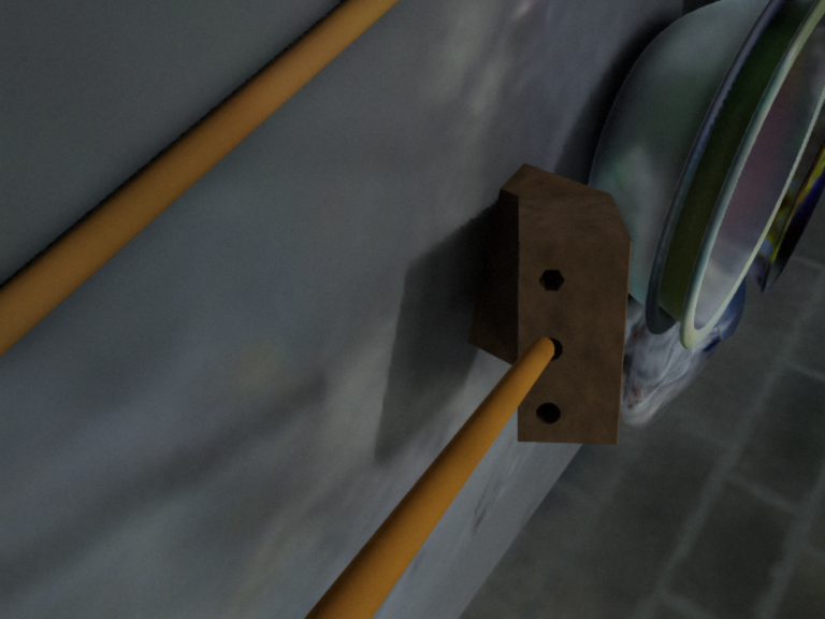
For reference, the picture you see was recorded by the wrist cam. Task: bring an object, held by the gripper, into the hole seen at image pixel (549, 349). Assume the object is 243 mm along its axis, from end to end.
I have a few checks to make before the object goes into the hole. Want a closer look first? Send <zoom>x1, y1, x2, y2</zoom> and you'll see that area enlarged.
<zoom>380, 190, 670, 480</zoom>
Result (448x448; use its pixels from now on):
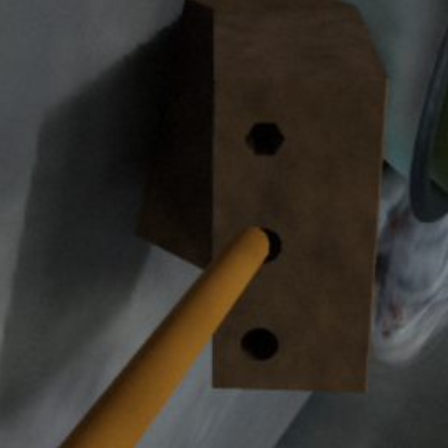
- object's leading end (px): (253, 241)
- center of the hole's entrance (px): (262, 246)
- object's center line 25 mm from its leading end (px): (208, 300)
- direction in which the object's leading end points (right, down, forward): [0.42, -0.31, 0.85]
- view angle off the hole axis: 27°
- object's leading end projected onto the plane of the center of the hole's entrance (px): (247, 160)

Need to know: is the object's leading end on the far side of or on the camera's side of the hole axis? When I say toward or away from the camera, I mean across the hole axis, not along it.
camera's side

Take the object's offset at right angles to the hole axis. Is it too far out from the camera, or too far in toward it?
Too far in toward the camera, 19 mm.

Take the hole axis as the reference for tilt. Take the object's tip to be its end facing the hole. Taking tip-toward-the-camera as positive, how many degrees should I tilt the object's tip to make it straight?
6 degrees

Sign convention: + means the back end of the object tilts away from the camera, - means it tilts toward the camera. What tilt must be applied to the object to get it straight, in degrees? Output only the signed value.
+6

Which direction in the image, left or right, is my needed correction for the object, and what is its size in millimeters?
Right, 2 mm

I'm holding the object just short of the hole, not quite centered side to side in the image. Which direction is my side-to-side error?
Leftward.

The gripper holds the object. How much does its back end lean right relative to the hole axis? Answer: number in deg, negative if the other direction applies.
-17
